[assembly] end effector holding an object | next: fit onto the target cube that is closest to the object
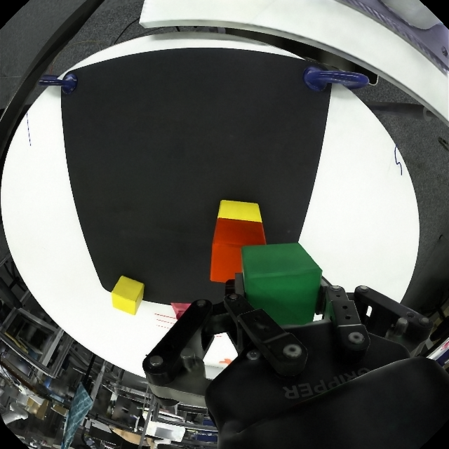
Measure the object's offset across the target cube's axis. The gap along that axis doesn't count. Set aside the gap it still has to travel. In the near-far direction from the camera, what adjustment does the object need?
Move it farther from the camera.
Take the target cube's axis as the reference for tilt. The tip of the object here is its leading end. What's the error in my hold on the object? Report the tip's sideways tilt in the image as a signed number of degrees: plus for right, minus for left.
-4°
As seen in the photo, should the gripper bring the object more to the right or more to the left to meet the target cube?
It should bring it more to the left.
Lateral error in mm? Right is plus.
30.0 mm
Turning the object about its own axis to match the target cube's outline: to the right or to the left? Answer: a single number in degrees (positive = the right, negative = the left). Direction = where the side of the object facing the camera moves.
9
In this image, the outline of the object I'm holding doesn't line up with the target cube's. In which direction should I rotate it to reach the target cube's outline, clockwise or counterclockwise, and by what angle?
Clockwise, 9°.
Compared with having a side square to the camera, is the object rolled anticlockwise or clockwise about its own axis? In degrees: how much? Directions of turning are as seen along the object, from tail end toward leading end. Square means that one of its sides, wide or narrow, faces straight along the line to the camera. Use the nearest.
20 degrees clockwise
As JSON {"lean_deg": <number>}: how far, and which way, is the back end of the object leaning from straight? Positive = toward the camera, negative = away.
{"lean_deg": 14}
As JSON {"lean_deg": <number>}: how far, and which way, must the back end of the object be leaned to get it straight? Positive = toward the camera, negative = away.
{"lean_deg": -14}
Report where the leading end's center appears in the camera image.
(270, 270)
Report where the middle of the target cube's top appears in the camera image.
(236, 267)
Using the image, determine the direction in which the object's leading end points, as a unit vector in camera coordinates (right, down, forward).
[0.02, -0.27, 0.96]
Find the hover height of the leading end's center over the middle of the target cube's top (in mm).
17.1
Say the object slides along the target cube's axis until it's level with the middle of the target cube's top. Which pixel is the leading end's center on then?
(268, 257)
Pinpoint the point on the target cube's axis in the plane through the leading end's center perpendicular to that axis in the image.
(236, 279)
